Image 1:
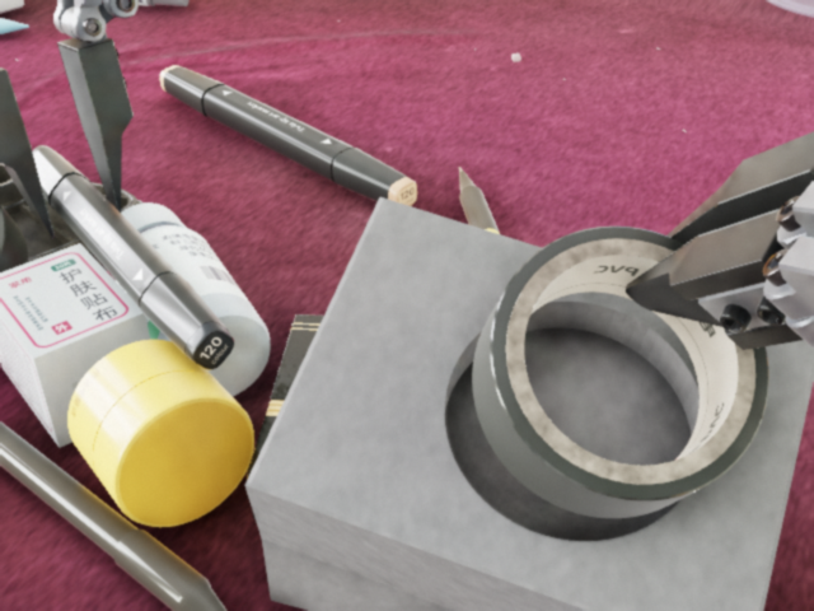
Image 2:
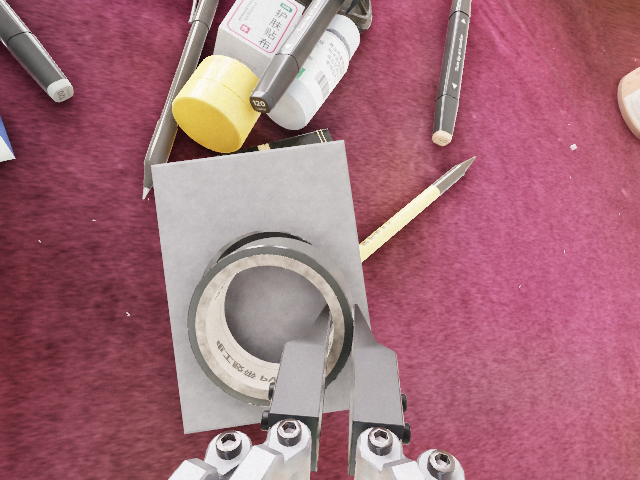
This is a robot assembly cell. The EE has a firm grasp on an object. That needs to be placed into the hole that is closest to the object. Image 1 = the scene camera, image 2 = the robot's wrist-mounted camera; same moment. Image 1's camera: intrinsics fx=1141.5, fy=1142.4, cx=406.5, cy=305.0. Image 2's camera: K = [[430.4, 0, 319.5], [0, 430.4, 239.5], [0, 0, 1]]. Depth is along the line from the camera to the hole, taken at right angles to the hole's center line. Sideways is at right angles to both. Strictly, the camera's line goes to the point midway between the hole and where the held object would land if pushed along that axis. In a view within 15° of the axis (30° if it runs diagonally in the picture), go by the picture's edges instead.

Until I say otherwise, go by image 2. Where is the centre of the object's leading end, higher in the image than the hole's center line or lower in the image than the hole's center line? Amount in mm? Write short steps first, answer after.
Leading end at (279, 310), hole at (269, 300)
Gap along the axis ≈ 8.3 mm
Pushed straight in, it lands at (280, 307)
Its miss has a component of 7.1 px toward the bottom of the picture
Scale that way ≈ 2.47 px/mm
Offset = 7.1 / 2.47 = 2.9 mm
Answer: 2.9 mm lower
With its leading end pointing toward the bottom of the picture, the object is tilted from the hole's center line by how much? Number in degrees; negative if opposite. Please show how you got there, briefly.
Leading end at (279, 310)
20 mm back along its center line: (269, 327)
If it were straight, that would be at (275, 317)
The difference has a component of 10.3 px toward the bottom of the picture
At about 2.94 px/mm, that's 10.3 / 2.94 = 3.5 mm
Its back end leans asin(3.5 / 20) = 10° that way, so its leading end points toward the top of the picture
Answer: -10
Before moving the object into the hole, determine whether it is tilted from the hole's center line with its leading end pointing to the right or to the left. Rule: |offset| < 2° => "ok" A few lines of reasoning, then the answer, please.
Leading end at (279, 310)
20 mm back along its center line: (269, 327)
If it were straight, that would be at (275, 317)
The difference has a component of 5.5 px to the left
At about 2.93 px/mm, that's 5.5 / 2.93 = 1.9 mm
Its back end leans asin(1.9 / 20) = 5° that way, so its leading end points to the right
Answer: Right
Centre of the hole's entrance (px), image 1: (575, 414)
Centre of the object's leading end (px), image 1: (601, 386)
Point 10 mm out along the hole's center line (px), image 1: (581, 395)
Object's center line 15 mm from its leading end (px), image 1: (622, 366)
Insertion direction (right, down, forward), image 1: [-0.01, 0.49, 0.87]
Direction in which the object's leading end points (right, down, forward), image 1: [-0.12, 0.34, 0.93]
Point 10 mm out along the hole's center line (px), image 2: (266, 303)
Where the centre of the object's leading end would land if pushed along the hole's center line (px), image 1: (595, 402)
